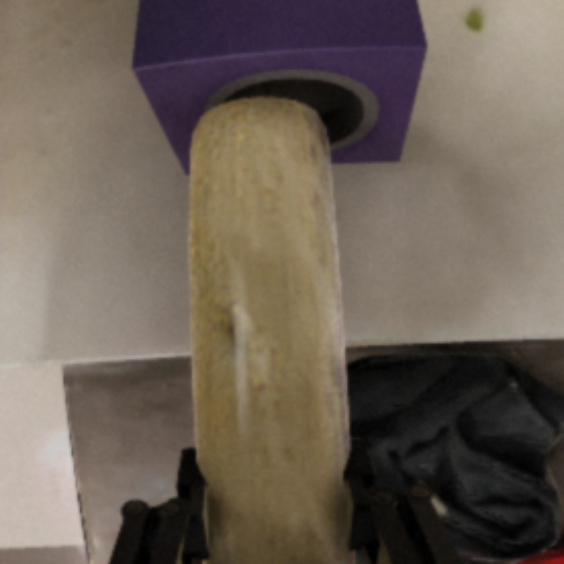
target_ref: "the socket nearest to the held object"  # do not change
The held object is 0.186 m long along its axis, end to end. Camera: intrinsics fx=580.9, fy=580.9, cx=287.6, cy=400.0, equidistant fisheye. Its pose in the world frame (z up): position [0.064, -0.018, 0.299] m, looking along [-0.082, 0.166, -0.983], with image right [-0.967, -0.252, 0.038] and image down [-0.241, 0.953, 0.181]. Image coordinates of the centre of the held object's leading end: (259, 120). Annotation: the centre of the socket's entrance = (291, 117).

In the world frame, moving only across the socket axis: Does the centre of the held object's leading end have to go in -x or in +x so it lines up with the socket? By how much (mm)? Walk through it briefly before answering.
Move right ≈ 11.0 mm, along [-0.96, -0.29, 0.03]
Move away from the camera ≈ 1.3 mm, along [-0.11, 0.25, -0.96]
x: 11.0 × -0.96 + 1.3 × -0.11 = -10.7 mm
Answer: -x, 10.7 mm
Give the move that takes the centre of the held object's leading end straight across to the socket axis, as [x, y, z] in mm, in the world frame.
[-10.7, -2.9, -0.9]
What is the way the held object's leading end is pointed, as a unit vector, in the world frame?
[0.28, -0.92, -0.27]
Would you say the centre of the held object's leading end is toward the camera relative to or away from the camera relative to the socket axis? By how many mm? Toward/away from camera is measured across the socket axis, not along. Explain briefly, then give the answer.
Leading end at (259, 120), socket at (291, 117)
Gap along the axis ≈ 1.4 mm
Pushed straight in, it lands at (259, 116)
Its miss has a component of 2.0 px toward the camera
Scale that way ≈ 1.55 px/mm
Offset = 2.0 / 1.55 = 1.3 mm
Answer: Toward, 1.3 mm
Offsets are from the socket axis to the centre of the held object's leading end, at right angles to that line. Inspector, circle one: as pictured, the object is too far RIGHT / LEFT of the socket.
Left
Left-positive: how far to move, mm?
-11.0 mm
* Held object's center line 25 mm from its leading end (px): (261, 183)
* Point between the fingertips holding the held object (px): (273, 460)
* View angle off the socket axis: 57°
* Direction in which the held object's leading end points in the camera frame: [-0.05, -0.99, 0.09]
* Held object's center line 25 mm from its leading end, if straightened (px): (261, 183)
